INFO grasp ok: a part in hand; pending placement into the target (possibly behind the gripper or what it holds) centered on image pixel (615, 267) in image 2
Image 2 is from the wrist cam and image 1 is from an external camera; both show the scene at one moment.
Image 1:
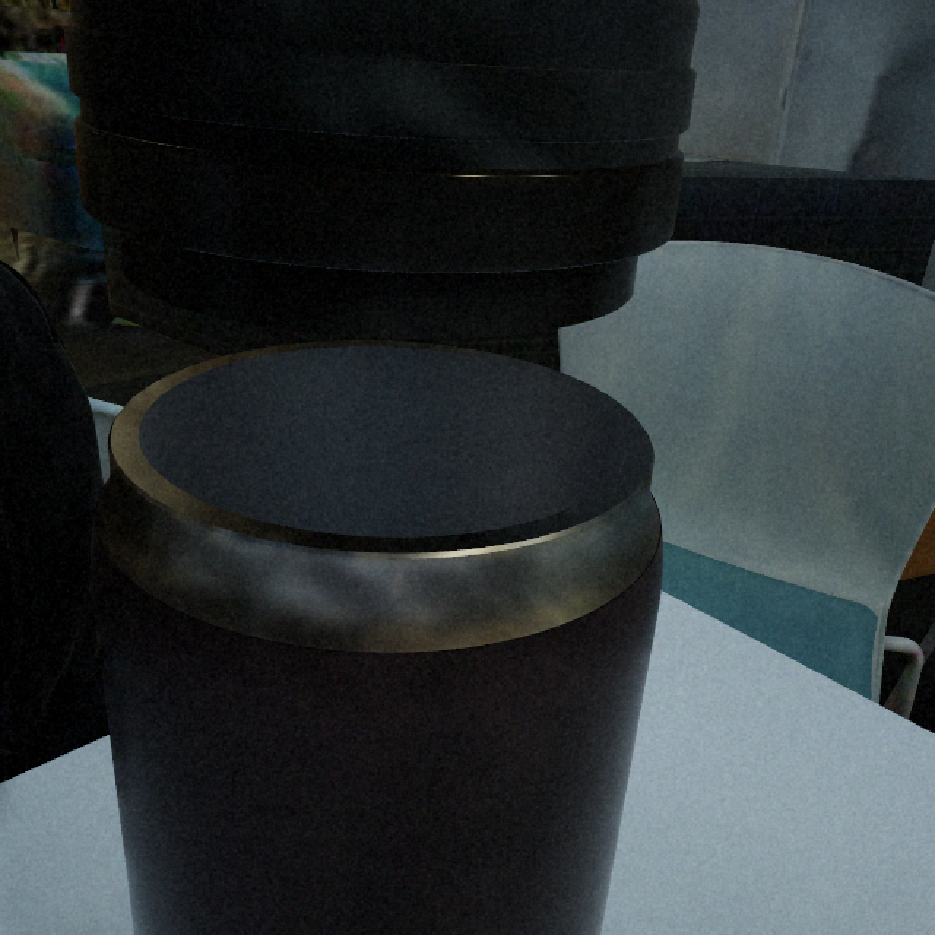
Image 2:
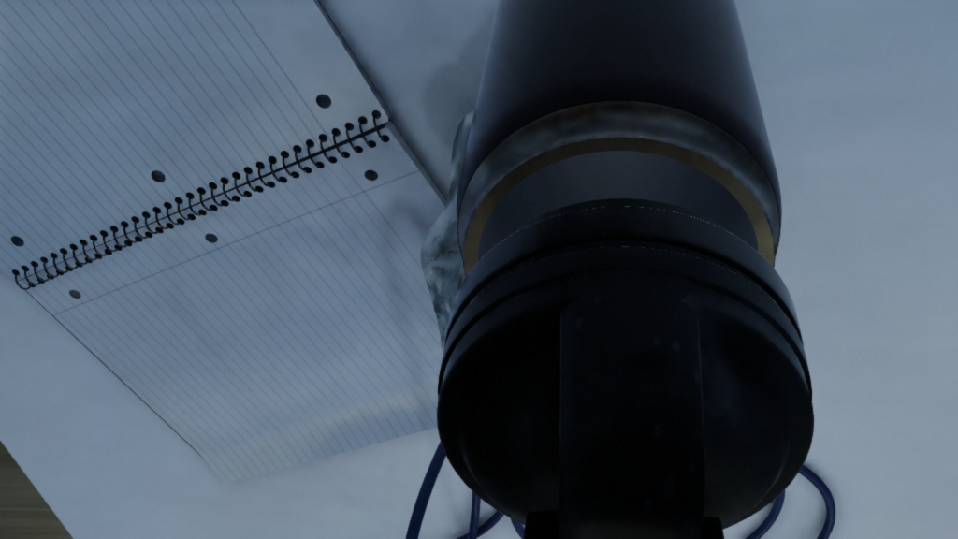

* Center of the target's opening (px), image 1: x=388, y=420
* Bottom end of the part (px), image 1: x=384, y=264
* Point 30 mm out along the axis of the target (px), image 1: x=394, y=213
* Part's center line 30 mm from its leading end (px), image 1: x=390, y=28
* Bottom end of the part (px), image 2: x=618, y=320
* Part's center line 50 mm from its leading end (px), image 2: x=620, y=497
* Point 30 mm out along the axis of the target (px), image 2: x=616, y=351
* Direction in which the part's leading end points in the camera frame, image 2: [0.11, -0.64, 0.76]
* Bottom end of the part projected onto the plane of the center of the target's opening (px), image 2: x=617, y=259
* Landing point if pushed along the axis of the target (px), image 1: x=380, y=413

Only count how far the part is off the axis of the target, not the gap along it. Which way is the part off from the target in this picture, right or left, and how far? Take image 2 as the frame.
Right, 0.6 mm

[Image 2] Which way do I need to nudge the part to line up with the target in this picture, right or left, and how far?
Left, 0.6 mm

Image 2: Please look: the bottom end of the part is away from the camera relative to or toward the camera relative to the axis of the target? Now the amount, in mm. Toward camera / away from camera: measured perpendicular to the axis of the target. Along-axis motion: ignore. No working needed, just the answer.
Toward, 2.9 mm

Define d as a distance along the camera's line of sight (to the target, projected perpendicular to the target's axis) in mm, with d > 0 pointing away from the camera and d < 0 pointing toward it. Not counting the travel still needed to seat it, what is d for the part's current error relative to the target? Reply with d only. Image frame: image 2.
-2.9
